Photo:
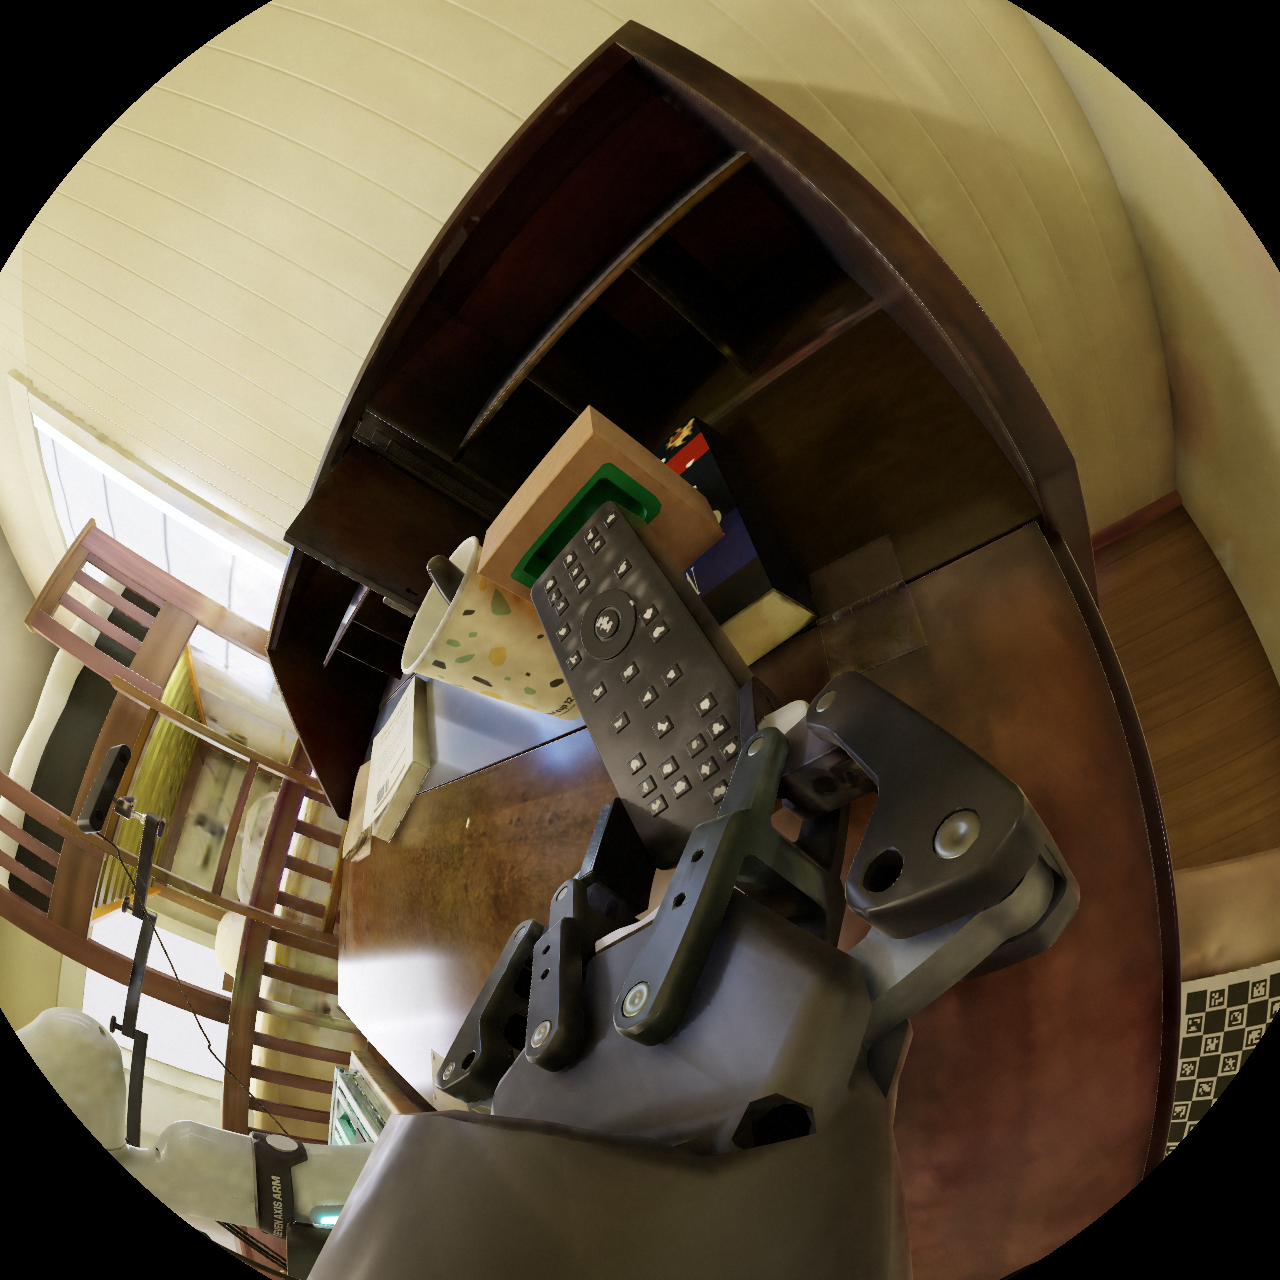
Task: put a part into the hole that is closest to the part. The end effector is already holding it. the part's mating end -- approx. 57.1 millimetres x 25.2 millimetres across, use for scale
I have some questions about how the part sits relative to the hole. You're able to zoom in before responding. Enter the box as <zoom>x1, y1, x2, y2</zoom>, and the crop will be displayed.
<zoom>390, 400, 840, 850</zoom>
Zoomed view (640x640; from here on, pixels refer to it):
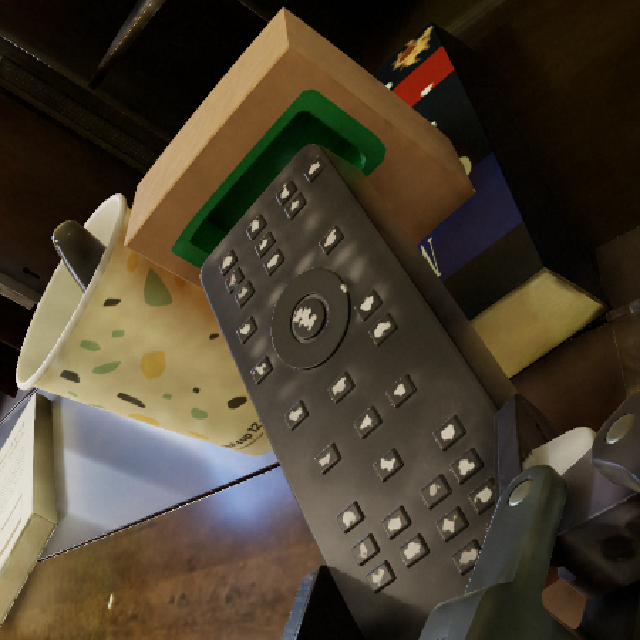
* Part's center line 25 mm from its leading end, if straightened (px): [280, 266]
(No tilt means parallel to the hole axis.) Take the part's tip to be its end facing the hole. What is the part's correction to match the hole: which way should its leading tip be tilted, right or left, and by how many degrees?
Right, 18 degrees
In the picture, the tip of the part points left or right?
left
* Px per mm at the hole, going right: 3.1
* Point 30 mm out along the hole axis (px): [279, 254]
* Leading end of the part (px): [276, 217]
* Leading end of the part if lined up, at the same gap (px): [277, 217]
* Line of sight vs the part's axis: 45°
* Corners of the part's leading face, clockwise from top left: [306, 139], [356, 169], [251, 285], [198, 266]
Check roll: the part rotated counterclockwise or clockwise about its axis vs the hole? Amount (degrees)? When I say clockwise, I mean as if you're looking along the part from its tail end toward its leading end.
2° clockwise
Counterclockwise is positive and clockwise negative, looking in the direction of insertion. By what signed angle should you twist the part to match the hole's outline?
+2°
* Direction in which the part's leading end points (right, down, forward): [-0.42, -0.73, 0.55]
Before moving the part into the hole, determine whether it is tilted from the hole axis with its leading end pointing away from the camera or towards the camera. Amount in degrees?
9° towards
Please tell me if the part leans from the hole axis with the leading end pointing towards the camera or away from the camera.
Towards
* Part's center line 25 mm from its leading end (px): [306, 271]
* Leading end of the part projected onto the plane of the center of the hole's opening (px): [275, 199]
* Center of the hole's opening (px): [276, 200]
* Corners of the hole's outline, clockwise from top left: [302, 107], [372, 158], [254, 280], [185, 240]
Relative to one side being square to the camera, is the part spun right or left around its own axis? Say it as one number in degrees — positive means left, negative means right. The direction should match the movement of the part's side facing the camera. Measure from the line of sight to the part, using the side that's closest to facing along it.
26
